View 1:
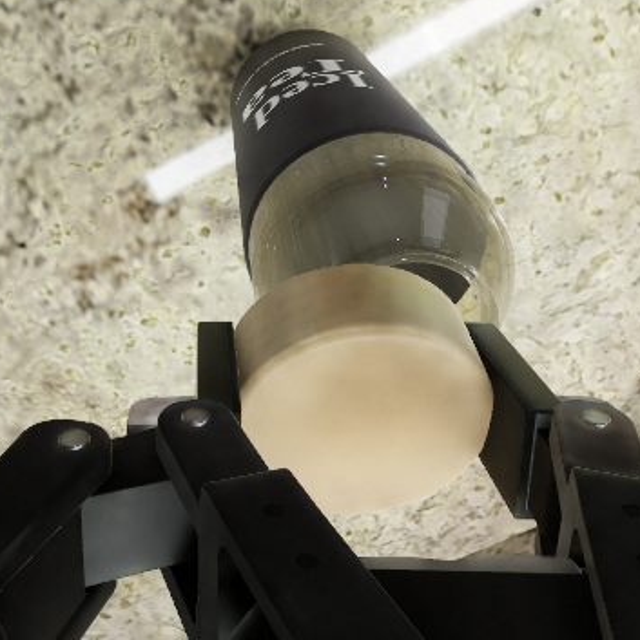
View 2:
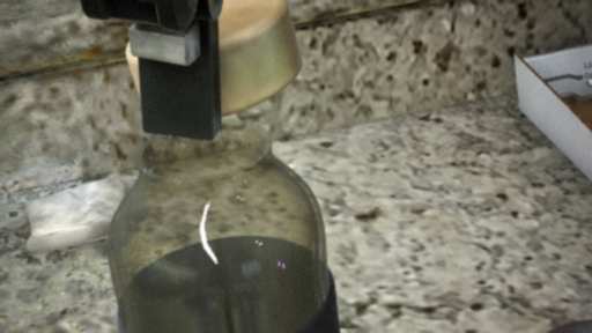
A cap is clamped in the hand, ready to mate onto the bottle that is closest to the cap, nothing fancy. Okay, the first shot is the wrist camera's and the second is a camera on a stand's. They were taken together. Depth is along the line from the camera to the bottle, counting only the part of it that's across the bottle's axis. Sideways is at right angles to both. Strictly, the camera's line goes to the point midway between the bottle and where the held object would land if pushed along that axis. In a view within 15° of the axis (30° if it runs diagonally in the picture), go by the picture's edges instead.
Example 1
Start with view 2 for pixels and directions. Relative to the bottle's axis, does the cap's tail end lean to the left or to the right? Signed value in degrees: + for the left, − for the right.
9
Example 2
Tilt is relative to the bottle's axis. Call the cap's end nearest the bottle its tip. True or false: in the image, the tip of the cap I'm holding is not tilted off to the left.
True
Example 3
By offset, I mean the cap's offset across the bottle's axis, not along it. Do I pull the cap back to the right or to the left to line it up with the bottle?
left
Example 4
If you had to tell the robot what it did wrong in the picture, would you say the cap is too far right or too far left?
I'd say it's too far right.
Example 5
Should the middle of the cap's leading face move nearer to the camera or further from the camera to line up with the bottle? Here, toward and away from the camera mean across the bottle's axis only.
nearer
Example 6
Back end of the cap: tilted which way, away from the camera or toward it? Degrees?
Away from the camera, 3°
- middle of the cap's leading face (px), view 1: (344, 355)
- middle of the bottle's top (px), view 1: (408, 335)
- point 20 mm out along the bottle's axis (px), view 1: (431, 387)
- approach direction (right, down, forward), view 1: [-0.01, -0.37, 0.93]
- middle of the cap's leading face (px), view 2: (224, 87)
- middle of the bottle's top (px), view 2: (203, 148)
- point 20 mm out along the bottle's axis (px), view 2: (194, 86)
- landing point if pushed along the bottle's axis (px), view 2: (230, 124)
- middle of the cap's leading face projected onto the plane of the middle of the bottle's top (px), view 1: (336, 325)
